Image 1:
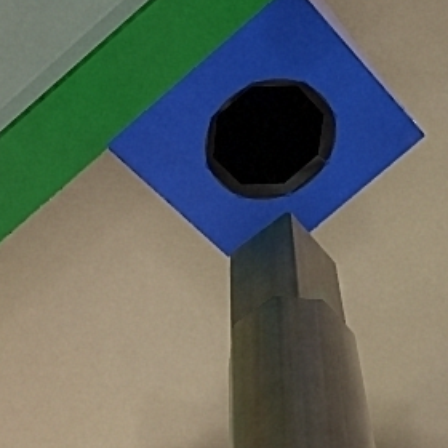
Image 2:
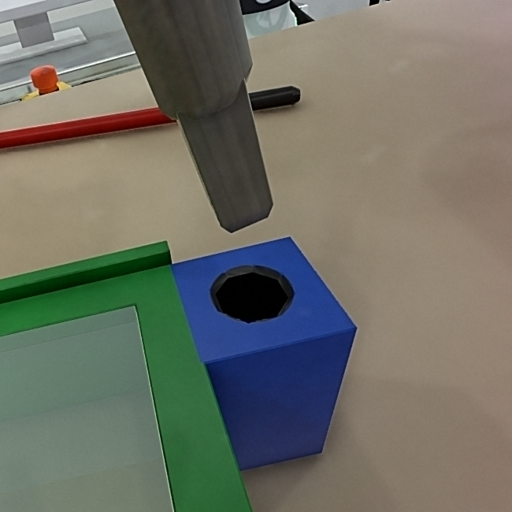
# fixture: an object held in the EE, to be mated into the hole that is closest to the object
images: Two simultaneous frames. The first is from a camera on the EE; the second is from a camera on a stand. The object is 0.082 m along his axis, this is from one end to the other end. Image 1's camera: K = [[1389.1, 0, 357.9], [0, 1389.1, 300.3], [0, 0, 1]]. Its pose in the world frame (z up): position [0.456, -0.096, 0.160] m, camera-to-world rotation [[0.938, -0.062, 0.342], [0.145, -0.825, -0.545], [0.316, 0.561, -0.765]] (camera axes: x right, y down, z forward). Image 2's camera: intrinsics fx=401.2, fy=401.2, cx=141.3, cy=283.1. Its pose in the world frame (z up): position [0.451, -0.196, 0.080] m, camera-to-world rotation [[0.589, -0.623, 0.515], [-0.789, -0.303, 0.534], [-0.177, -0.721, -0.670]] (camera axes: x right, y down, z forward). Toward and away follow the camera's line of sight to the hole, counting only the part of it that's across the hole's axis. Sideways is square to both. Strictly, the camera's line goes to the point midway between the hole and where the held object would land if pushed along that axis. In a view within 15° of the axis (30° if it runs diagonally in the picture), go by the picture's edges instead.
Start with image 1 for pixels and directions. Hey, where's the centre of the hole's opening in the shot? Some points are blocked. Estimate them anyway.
[271, 140]
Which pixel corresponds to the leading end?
[281, 248]
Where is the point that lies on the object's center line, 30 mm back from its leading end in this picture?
[295, 397]
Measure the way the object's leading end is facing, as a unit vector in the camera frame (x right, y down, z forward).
[-0.09, -0.46, 0.88]
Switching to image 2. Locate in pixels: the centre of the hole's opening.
[250, 291]
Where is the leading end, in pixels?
[243, 214]
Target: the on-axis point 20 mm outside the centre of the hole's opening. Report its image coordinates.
[251, 205]
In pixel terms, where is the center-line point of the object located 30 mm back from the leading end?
[176, 6]
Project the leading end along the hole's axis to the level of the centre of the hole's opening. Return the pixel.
[244, 309]
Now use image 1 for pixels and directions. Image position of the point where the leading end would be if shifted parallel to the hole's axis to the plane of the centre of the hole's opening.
[230, 149]
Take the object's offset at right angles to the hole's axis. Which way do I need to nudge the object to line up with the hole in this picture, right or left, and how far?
Right, 4.7 mm
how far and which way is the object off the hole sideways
4.7 mm left
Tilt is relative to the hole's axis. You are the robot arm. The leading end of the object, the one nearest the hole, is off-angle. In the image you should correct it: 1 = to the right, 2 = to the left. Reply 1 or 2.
2
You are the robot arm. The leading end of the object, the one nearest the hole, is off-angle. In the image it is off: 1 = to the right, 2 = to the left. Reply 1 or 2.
1
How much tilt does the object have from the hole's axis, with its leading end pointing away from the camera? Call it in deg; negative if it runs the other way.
13
